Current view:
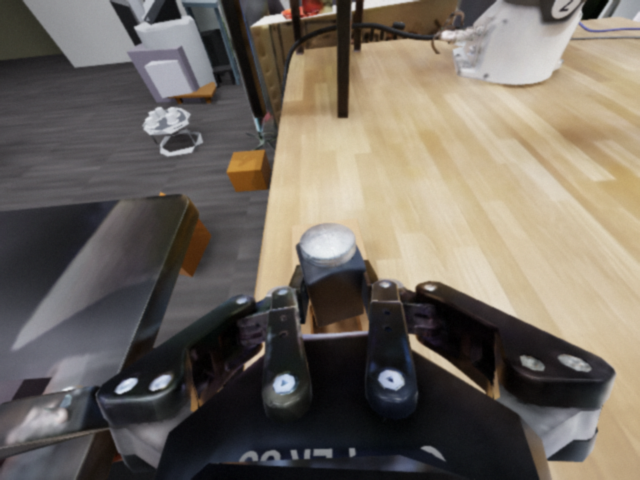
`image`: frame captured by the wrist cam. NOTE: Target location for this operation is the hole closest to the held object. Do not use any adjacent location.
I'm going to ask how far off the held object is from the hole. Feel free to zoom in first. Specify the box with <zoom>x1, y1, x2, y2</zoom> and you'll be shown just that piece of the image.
<zoom>240, 190, 460, 410</zoom>
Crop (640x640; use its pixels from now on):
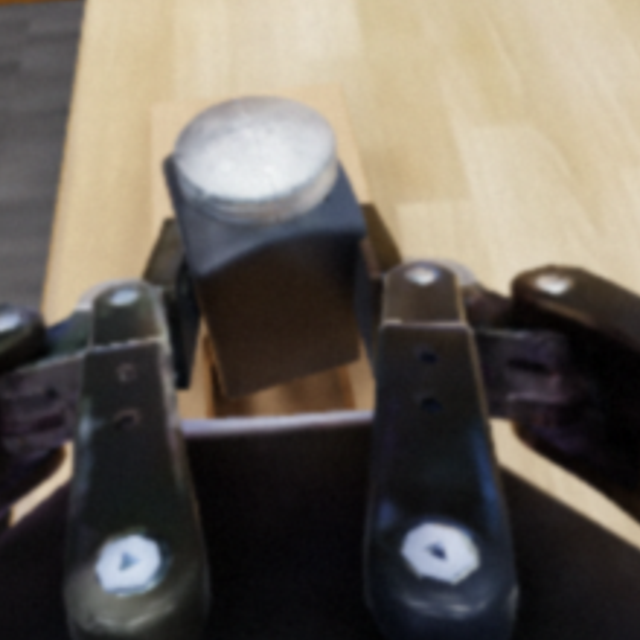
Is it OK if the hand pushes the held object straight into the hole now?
No. Tilt the held object's back end 9° to the near side, pivoting on its leading end. Roll it 11° clockwise, as seen from its back end. Move the held object 17.9 mm to the near side. Then guide it straight in.
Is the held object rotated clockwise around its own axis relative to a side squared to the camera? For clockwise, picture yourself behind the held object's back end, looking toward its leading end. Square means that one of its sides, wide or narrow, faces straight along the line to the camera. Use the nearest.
No
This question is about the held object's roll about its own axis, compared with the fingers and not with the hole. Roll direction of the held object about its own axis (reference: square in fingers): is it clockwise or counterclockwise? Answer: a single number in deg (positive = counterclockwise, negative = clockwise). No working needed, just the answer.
+15
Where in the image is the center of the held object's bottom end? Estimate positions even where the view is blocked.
(273, 321)
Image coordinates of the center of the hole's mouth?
(278, 395)
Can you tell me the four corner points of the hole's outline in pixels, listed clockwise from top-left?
(200, 334), (338, 317), (367, 464), (210, 483)
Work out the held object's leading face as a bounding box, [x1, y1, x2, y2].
[192, 250, 364, 404]
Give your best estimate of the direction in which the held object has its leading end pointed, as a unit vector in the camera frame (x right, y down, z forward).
[0.09, 0.71, 0.70]
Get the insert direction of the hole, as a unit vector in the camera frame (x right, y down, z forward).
[0.08, 0.59, 0.80]
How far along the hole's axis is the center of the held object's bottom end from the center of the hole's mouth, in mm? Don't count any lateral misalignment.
3.5 mm
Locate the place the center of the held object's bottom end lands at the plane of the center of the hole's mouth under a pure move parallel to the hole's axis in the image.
(274, 326)
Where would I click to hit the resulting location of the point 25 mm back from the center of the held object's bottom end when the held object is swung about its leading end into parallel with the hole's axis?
(270, 279)
